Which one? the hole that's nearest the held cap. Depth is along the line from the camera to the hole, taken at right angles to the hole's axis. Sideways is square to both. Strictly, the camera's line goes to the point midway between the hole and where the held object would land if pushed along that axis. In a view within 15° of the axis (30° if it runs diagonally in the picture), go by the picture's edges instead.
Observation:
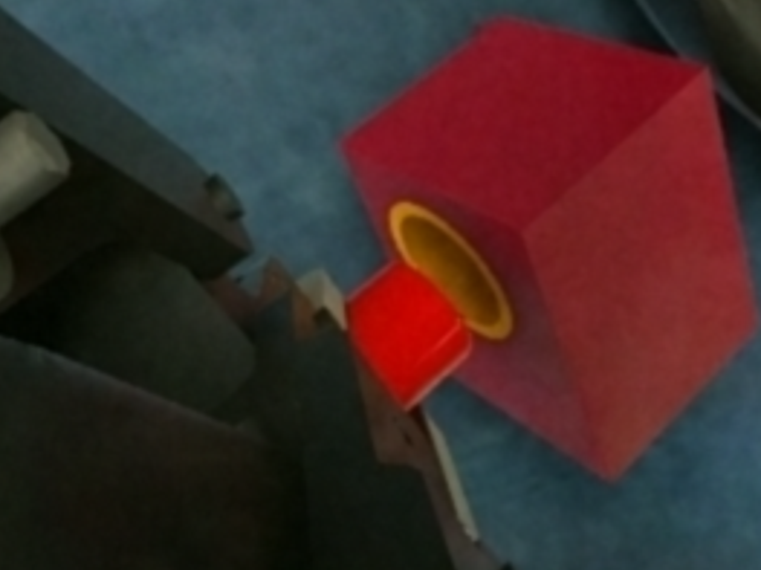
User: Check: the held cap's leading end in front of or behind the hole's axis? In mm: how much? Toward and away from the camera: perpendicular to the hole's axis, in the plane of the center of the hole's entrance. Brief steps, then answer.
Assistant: Leading end at (431, 305), hole at (448, 271)
Gap along the axis ≈ 9.7 mm
Pushed straight in, it lands at (476, 265)
Its miss has a component of 24.6 px toward the viewer
Scale that way ≈ 2.34 px/mm
Offset = 24.6 / 2.34 = 10.5 mm
So: 10.5 mm in front
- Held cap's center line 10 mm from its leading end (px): (382, 349)
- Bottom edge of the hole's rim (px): (495, 325)
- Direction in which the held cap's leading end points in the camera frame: [0.75, -0.57, 0.34]
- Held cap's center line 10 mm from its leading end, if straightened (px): (382, 348)
